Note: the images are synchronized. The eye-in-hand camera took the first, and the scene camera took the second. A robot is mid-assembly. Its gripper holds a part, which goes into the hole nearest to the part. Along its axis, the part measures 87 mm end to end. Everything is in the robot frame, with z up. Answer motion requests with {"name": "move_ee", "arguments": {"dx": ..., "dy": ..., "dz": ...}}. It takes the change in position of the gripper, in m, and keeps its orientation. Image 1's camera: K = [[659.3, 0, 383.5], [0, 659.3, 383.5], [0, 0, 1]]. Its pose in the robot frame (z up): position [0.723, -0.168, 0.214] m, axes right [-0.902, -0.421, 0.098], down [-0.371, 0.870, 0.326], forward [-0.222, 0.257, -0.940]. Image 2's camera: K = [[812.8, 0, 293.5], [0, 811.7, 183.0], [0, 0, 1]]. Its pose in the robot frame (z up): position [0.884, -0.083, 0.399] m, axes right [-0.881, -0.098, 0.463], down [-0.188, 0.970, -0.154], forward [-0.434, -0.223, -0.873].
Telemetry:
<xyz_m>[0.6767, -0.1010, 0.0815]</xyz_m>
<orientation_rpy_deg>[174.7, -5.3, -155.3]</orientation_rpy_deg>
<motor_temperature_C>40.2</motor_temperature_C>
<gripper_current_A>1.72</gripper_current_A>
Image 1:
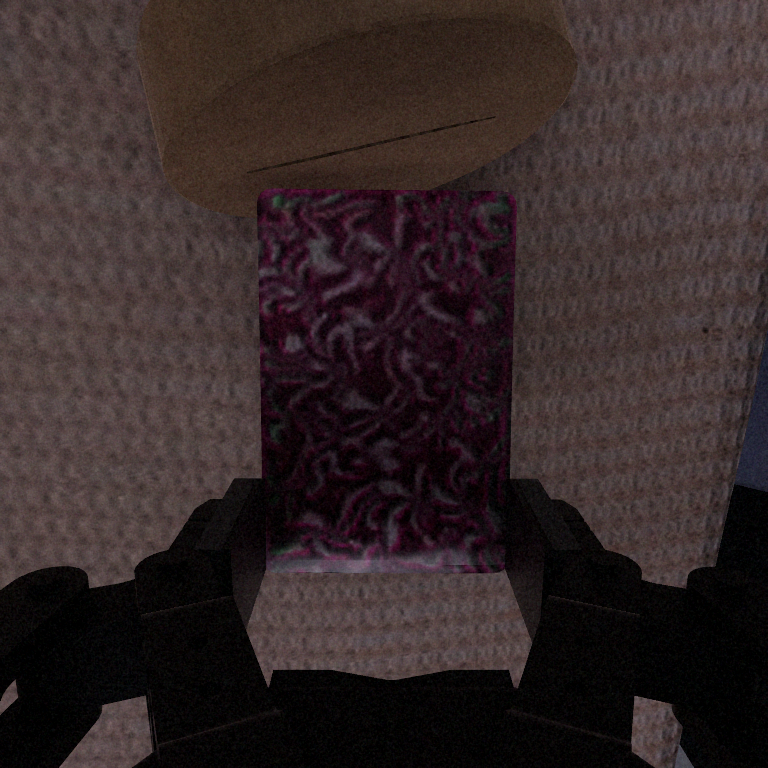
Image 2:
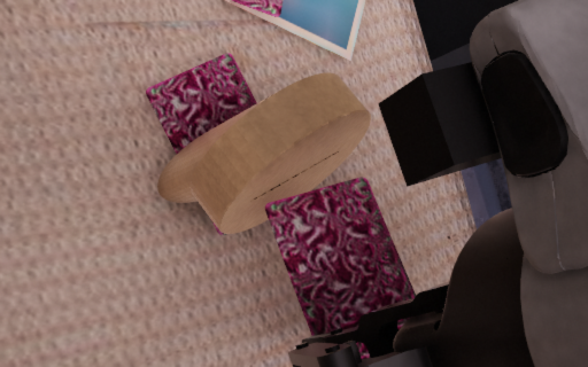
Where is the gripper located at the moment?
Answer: [0.6767, -0.1010, 0.0815]
